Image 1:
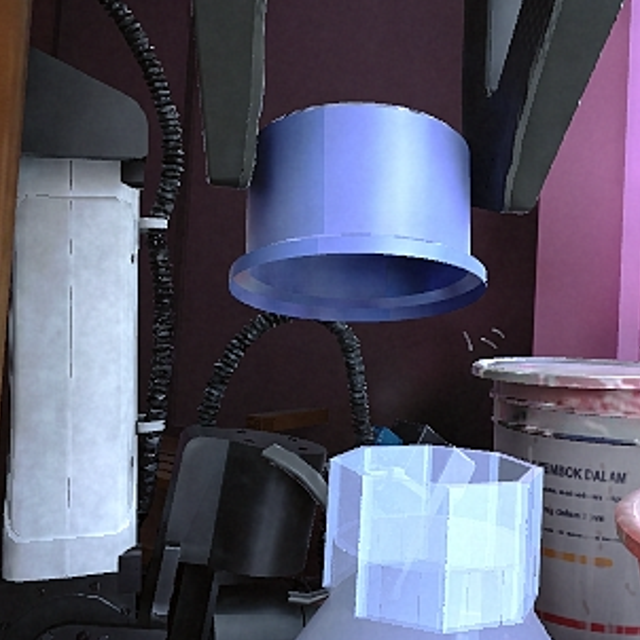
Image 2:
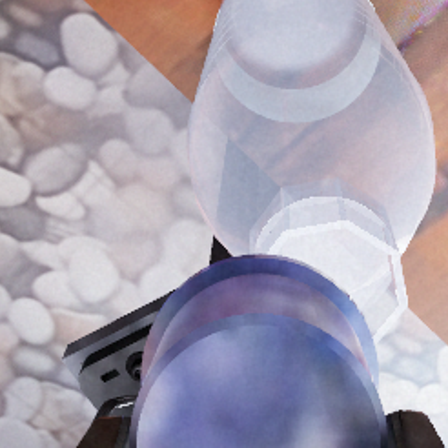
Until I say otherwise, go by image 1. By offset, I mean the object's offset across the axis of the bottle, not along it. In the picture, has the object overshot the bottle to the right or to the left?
It has overshot to the left.
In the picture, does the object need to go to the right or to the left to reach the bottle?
It needs to go to the right.
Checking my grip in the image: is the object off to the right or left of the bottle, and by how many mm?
Left, 11.5 mm
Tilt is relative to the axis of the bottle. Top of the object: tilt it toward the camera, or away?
Toward
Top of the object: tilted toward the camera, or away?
Away
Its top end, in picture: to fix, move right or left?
right
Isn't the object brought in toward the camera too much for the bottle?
Yes
